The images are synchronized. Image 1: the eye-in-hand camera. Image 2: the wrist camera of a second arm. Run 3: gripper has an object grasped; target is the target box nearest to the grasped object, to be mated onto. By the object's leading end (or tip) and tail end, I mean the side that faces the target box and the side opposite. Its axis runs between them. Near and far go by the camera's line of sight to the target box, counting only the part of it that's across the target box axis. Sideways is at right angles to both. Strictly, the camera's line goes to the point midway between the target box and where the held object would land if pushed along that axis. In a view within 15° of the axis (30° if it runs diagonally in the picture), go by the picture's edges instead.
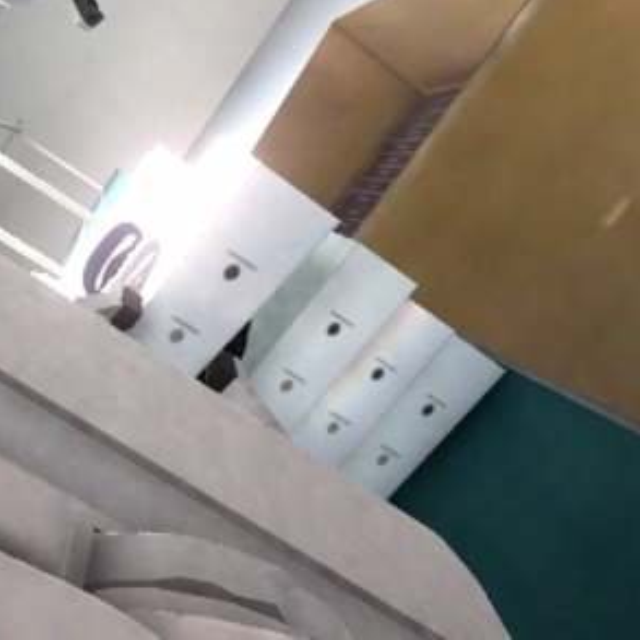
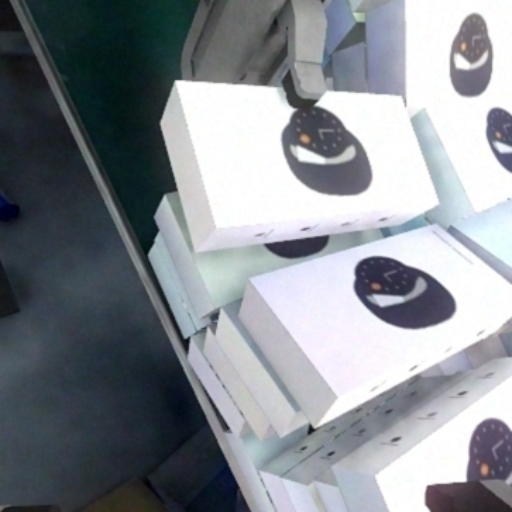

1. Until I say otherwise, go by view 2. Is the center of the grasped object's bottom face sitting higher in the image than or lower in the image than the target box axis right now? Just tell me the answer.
Higher
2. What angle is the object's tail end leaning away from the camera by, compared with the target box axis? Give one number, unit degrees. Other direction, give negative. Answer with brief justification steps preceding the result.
If it were straight, the object would be seen about 44° from end-on
It's seen about 44° from end-on
Its tail end leans 44 - 44 = 0°
=> 0
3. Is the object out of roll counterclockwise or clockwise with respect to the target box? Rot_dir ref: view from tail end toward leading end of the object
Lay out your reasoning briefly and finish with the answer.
Across its leading end, its midline runs from [277, 125] to [311, 237]
Matched to the target box, that would run from [269, 126] to [319, 235]
So it's rolled about 9° clockwise
=> Clockwise
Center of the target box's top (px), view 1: [214, 348]
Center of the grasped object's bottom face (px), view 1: [182, 328]
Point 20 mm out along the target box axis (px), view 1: [183, 329]
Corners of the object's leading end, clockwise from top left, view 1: [273, 173], [341, 221], [81, 500], [99, 384]
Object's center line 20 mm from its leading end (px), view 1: [148, 306]
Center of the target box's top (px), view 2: [289, 220]
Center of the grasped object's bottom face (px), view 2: [294, 180]
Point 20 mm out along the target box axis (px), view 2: [304, 208]
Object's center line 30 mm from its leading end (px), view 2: [321, 154]
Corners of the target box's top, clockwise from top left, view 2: [164, 193], [345, 153], [386, 242], [215, 309]
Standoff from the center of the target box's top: 27.8 mm
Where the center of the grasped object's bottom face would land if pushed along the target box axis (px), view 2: [273, 200]
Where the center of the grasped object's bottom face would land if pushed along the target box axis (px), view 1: [229, 357]
